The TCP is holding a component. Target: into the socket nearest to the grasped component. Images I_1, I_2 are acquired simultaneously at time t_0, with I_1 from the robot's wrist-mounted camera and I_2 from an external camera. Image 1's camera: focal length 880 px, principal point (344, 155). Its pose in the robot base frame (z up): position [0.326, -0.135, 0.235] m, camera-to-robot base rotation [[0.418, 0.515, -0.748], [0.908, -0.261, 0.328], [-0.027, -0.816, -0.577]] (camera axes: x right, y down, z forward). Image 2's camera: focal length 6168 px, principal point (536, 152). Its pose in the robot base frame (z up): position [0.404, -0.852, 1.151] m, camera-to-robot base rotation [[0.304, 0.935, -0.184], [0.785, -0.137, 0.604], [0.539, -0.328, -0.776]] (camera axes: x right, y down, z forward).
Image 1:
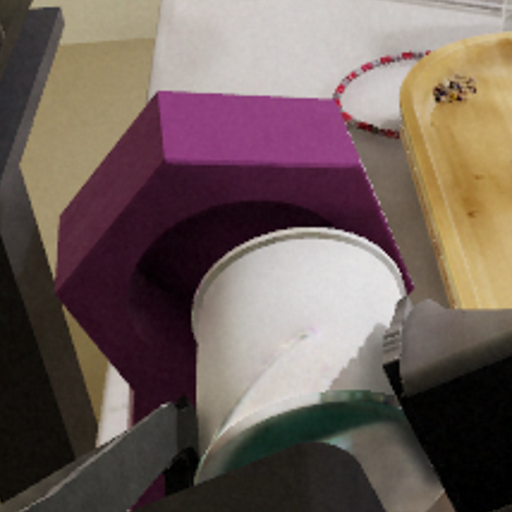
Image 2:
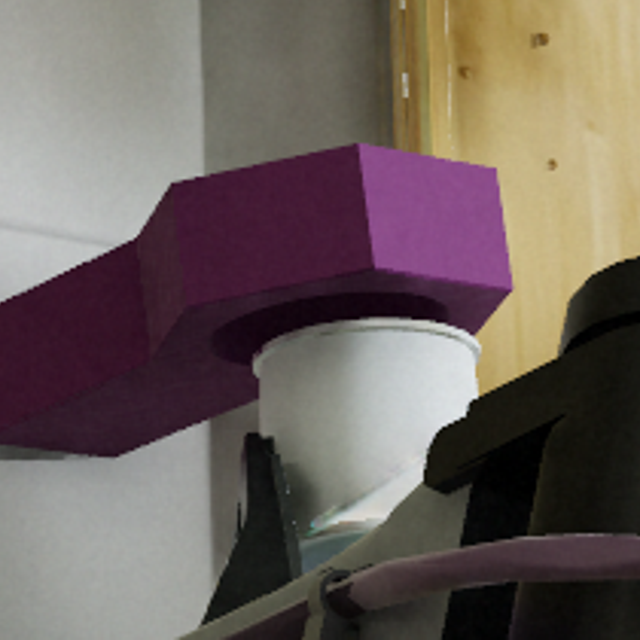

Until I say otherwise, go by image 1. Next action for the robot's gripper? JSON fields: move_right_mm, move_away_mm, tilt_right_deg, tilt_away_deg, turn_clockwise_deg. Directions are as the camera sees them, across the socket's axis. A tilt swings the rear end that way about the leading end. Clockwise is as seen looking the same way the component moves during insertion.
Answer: {"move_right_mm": -11.2, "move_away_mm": -5.5, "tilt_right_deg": 4, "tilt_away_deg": -1, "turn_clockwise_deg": 0}
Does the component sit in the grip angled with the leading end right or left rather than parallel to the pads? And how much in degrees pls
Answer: 0 deg
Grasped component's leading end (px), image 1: (299, 308)
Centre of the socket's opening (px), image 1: (245, 293)
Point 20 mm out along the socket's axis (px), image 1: (258, 358)
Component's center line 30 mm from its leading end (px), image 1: (315, 415)
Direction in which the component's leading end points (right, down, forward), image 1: [-0.15, -0.58, 0.80]
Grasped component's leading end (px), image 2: (366, 353)
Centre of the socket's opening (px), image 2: (329, 330)
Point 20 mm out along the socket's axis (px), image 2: (340, 419)
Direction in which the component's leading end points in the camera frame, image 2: [-0.06, -0.94, 0.33]
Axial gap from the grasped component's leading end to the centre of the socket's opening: 3.2 mm
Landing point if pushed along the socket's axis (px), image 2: (364, 339)
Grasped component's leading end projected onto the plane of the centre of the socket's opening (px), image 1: (297, 298)
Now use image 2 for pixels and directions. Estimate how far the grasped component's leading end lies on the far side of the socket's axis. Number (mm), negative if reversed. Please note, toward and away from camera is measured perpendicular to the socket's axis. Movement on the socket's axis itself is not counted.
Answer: +10.2
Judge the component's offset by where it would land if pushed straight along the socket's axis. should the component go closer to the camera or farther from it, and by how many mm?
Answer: closer to the camera, 10.2 mm
